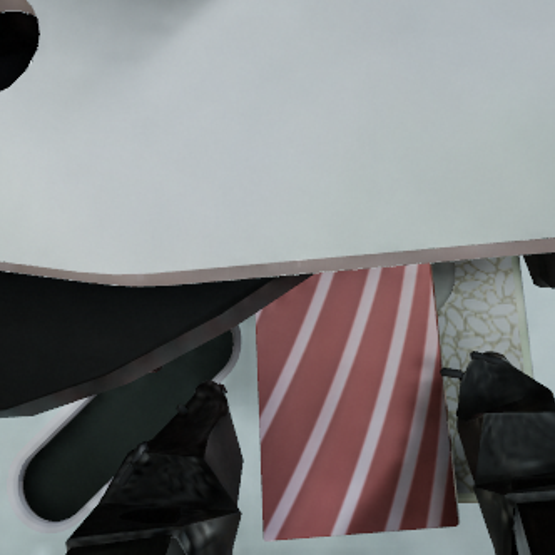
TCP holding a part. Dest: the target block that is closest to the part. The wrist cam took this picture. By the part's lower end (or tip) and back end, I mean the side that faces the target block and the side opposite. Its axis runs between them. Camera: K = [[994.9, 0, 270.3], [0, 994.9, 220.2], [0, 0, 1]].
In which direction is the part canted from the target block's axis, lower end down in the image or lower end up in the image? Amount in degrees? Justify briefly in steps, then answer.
Lower end at (350, 270)
10 mm back along its center line: (340, 249)
If it were straight, that would be at (341, 256)
The difference has a component of 6.7 px up in the image
At about 7.01 px/mm, that's 6.7 / 7.01 = 1.0 mm
Its back end leans asin(1.0 / 10) = 6° that way, so its lower end points down in the image
Final answer: down, 6 deg
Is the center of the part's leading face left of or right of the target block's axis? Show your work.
Lower end at (350, 270), target block at (403, 269)
Gap along the axis ≈ 7.7 mm
Pushed straight on, it lands at (355, 280)
Its miss has a component of 47.7 px left
Scale that way ≈ 6.44 px/mm
Offset = 47.7 / 6.44 = 7.4 mm
Final answer: left
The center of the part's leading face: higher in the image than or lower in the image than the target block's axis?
lower
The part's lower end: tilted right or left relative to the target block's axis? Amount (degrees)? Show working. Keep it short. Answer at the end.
Lower end at (350, 270)
10 mm back along its center line: (340, 249)
If it were straight, that would be at (341, 256)
The difference has a component of 0.8 px left
At about 7.14 px/mm, that's 0.8 / 7.14 = 0.1 mm
Its back end leans asin(0.1 / 10) = 1° that way, so its lower end points right
Final answer: right, 1 deg
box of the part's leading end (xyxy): [259, 39, 460, 538]
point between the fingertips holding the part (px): (349, 377)
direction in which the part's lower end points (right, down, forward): [0.20, 0.33, 0.92]
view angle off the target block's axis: 12 deg
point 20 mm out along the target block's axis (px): (393, 240)
